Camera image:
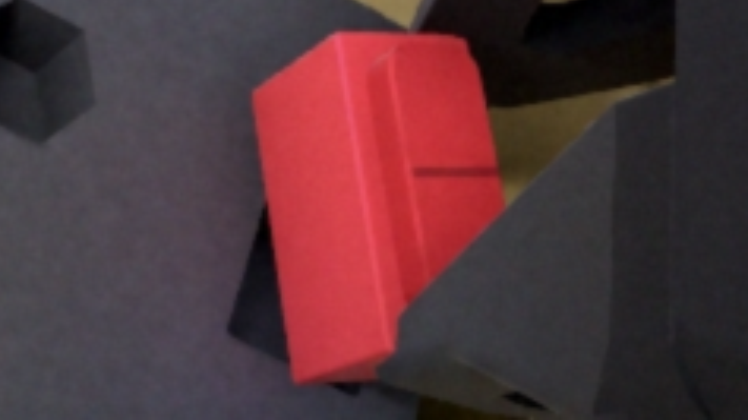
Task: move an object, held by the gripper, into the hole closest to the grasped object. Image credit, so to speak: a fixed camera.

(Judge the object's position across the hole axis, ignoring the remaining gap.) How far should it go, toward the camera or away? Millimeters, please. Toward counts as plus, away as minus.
-1.0 mm
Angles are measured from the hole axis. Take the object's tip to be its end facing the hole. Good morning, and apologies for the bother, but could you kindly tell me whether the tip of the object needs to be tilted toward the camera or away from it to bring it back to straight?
Toward
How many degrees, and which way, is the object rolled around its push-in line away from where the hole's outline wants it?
27° counterclockwise.
